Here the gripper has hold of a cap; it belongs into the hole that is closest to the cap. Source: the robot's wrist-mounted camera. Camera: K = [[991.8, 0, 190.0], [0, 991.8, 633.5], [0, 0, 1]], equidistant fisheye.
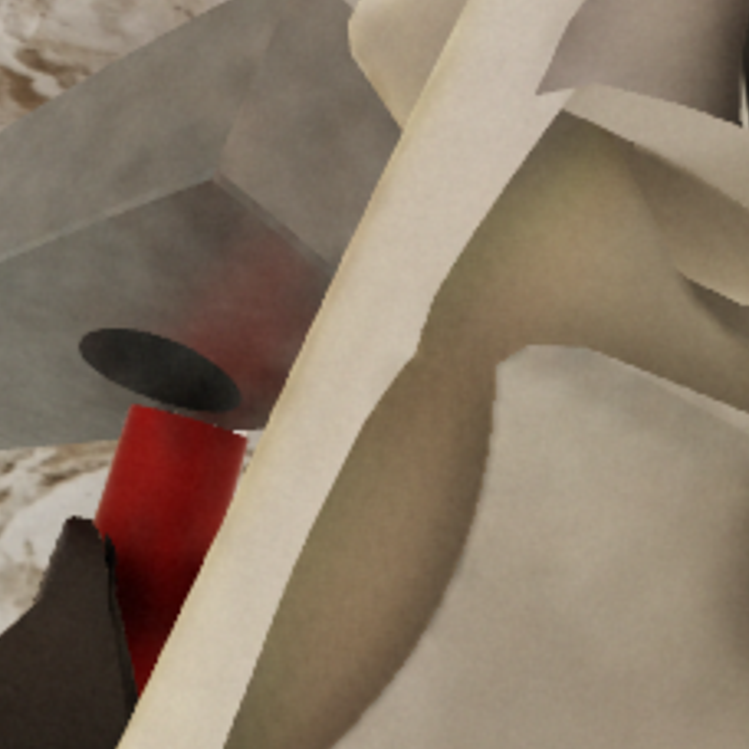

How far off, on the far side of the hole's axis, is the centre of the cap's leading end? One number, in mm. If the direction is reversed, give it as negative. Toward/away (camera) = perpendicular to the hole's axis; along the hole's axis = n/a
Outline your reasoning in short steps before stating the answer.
Leading end at (189, 421), hole at (159, 372)
Gap along the axis ≈ 3.3 mm
Pushed straight in, it lands at (198, 398)
Its miss has a component of 11.6 px away from the camera
Scale that way ≈ 2.84 px/mm
Offset = 11.6 / 2.84 = 4.1 mm
Answer: +4.1
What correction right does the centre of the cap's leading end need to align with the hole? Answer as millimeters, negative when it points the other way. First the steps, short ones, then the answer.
Leading end at (189, 421), hole at (159, 372)
Gap along the axis ≈ 3.3 mm
Pushed straight in, it lands at (198, 398)
Its miss has a component of 45.7 px right
Scale that way ≈ 8.09 px/mm
Offset = 45.7 / 8.09 = 5.6 mm
Answer: -5.6
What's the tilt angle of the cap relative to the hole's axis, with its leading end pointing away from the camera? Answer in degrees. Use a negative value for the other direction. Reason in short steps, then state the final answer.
If it were straight, the cap would be seen about 71° from end-on
It's seen about 87° from end-on
Its rear end leans 87 - 71 = 16° away from the camera, so its leading end points towards the camera
Answer: -16
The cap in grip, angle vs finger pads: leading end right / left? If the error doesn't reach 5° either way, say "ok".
ok
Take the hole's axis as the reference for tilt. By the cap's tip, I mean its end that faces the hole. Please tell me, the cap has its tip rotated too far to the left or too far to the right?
Too far to the left.
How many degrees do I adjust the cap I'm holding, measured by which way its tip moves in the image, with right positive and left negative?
4°
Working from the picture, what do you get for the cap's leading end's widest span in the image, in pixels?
125 px
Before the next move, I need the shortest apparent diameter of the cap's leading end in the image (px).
8 px
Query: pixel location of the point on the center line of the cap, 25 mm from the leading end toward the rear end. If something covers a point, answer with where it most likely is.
(134, 612)
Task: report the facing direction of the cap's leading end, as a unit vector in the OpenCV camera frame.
[0.28, -0.95, -0.14]
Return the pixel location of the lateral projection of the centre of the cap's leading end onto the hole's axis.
(150, 395)
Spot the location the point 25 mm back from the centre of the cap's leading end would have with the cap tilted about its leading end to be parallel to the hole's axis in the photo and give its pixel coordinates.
(121, 608)
